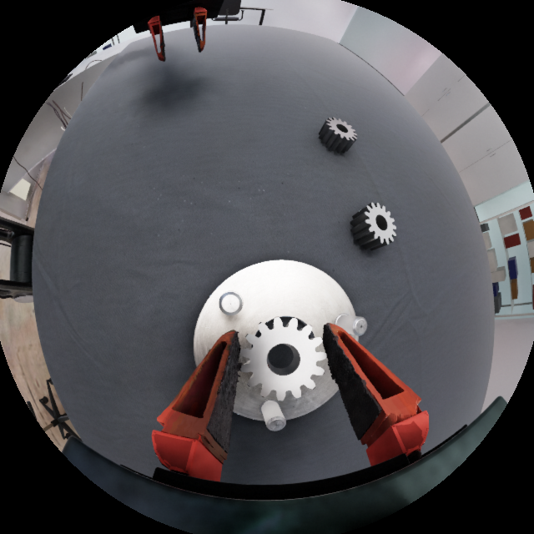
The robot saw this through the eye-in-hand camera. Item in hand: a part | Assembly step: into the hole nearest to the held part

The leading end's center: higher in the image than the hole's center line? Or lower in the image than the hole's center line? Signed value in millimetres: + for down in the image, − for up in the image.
-3.9
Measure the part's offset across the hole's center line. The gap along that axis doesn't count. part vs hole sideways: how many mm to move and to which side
10.9 mm, right
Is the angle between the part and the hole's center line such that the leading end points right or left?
Right
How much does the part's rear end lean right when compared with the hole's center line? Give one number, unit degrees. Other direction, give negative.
-11
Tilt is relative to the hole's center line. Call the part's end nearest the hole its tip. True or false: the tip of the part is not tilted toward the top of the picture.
True
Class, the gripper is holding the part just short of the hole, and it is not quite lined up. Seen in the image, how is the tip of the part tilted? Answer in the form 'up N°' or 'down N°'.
down 14°
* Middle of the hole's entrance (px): (284, 348)
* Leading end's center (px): (280, 356)
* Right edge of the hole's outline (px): (315, 345)
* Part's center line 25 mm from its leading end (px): (283, 359)
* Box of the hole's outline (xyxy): [251, 316, 315, 378]
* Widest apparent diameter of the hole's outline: 65 px
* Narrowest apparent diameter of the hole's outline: 60 px
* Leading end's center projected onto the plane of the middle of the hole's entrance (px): (270, 344)
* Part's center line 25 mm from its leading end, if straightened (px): (293, 370)
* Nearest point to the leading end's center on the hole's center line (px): (297, 360)
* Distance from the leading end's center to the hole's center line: 11.5 mm
